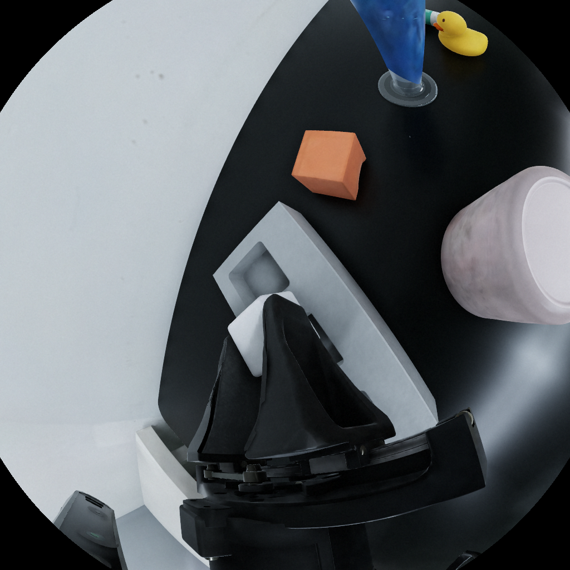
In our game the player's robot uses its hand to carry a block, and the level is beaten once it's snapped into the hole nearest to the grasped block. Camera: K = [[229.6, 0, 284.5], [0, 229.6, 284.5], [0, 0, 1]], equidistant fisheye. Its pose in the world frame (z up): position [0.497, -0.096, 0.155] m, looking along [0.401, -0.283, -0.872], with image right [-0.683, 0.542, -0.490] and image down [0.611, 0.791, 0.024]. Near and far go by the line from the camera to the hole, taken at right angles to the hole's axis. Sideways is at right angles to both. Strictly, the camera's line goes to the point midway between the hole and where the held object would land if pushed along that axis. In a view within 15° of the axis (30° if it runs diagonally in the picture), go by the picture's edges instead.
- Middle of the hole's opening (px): [304, 352]
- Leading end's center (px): [287, 328]
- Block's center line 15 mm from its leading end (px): [271, 334]
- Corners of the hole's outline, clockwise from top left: [267, 342], [309, 309], [345, 362], [298, 389]
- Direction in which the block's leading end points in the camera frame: [0.58, -0.06, 0.81]
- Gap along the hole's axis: 0.75 cm
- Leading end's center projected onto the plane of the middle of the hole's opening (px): [293, 326]
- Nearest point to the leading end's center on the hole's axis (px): [298, 355]

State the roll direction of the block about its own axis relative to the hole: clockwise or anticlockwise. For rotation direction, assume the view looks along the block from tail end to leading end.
Clockwise

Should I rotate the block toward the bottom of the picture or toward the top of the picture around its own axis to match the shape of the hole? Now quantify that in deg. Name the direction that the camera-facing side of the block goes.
2 deg up

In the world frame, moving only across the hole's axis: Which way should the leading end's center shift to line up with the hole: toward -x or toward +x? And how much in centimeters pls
0.41 cm +x

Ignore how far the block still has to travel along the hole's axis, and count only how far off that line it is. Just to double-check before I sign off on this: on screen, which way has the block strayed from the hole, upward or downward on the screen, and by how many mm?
Upward, 17.1 mm

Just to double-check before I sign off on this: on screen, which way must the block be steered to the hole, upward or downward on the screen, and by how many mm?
Downward, 17.1 mm

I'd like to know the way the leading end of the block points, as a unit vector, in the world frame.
[-0.11, 0.03, -0.99]

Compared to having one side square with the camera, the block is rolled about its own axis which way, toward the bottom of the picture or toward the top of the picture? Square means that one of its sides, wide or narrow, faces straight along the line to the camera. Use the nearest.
Up

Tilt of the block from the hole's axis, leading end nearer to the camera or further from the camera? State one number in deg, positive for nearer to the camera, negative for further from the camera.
6

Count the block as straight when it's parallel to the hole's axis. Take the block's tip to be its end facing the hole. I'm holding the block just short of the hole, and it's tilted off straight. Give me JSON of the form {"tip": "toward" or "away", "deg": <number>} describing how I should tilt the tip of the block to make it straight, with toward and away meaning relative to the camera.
{"tip": "away", "deg": 6}

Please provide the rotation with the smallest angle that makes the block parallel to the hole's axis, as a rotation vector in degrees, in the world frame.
[-2, -6, 0]

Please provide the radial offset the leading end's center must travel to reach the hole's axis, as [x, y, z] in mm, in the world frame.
[4.1, 16.7, 0.0]
